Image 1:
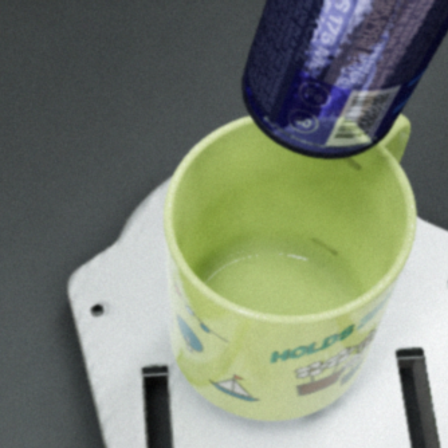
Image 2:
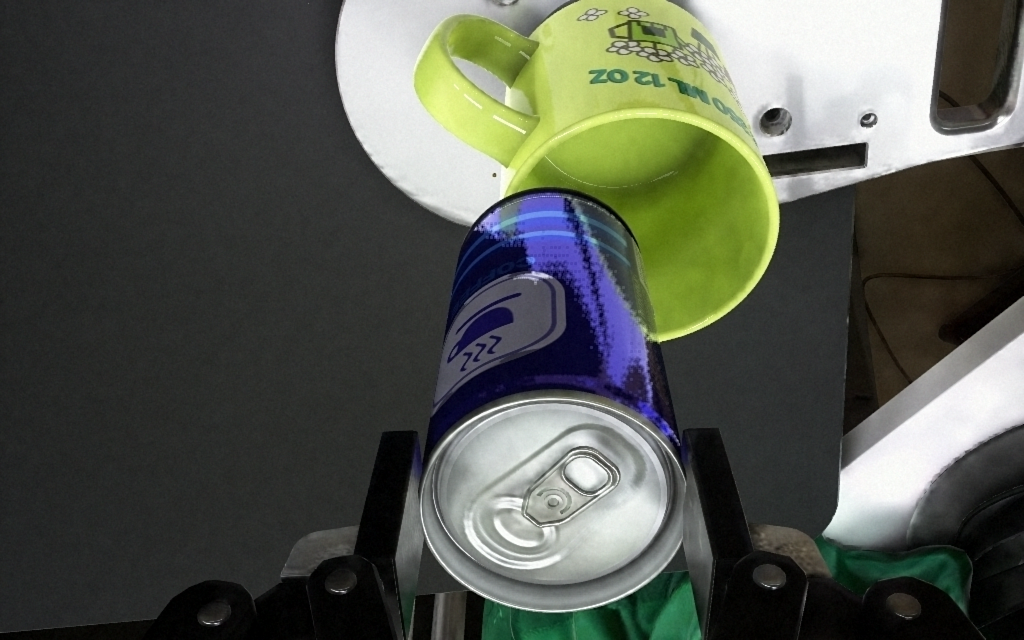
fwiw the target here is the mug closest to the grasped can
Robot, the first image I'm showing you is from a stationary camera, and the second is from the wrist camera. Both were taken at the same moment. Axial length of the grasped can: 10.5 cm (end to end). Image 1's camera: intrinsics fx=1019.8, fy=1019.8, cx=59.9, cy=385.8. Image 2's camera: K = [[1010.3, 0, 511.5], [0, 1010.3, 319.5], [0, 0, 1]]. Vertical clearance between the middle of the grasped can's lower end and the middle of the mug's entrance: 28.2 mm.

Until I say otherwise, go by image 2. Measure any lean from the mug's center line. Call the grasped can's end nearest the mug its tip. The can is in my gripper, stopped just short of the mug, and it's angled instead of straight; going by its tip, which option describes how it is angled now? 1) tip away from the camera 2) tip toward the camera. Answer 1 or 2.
1
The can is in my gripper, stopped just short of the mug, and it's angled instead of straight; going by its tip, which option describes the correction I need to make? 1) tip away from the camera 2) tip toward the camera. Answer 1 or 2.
2
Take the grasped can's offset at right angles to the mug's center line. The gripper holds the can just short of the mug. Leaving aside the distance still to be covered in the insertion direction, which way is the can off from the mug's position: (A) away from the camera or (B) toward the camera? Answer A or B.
B
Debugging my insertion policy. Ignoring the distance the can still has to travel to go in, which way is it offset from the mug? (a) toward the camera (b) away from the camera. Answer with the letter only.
a
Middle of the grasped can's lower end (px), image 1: [319, 93]
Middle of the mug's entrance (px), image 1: [288, 211]
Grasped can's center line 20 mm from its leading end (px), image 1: [337, 52]
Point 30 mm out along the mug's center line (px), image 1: [296, 159]
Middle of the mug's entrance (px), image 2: [637, 237]
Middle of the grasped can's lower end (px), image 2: [549, 273]
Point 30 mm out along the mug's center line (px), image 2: [646, 295]
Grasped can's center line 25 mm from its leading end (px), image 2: [550, 315]
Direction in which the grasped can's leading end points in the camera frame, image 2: [0.03, -0.47, 0.88]
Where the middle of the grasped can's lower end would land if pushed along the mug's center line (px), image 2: [548, 219]
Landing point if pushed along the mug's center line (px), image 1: [310, 145]
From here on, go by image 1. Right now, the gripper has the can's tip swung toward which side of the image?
Left
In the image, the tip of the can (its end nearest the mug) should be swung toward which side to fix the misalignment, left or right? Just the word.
right
